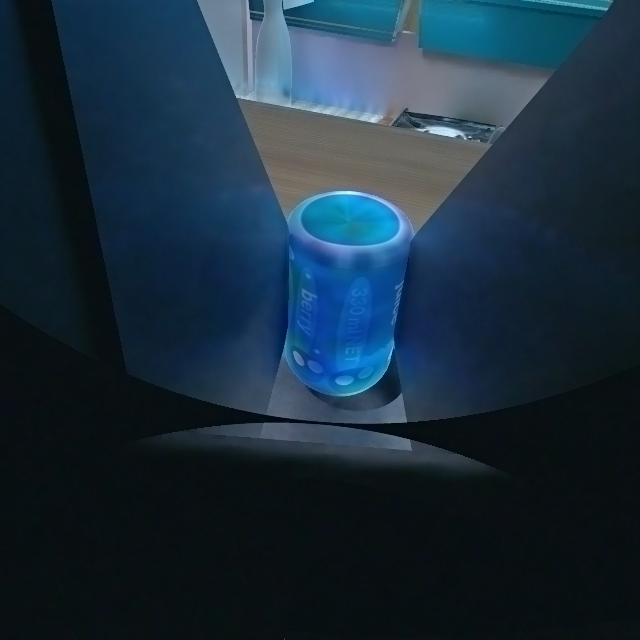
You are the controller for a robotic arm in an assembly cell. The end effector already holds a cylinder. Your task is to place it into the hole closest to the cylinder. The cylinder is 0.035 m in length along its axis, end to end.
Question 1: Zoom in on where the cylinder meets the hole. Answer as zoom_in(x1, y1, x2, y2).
zoom_in(100, 140, 470, 510)
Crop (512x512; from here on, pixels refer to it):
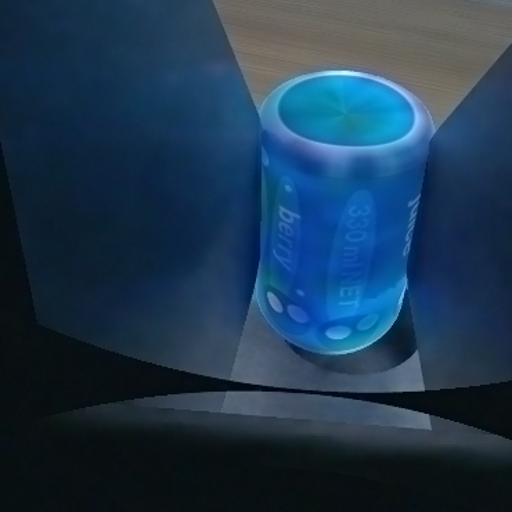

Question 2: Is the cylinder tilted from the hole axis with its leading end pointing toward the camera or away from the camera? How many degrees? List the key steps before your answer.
If it were straight, the cylinder would be seen about 48° from end-on
It's seen about 42° from end-on
Its back end leans 48 - 42 = 6° toward the camera, so its leading end points away from the camera
Final answer: away, 6 degrees
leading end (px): [328, 304]
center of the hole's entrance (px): [351, 316]
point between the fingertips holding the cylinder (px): [331, 189]
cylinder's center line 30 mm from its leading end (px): [345, 143]
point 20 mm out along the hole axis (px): [364, 210]
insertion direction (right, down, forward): [-0.05, 0.78, 0.62]
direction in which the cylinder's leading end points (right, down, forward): [-0.05, 0.72, 0.69]
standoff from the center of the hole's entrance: 1.8 mm
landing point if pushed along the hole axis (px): [327, 313]
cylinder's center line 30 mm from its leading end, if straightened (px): [345, 131]
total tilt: 5 degrees
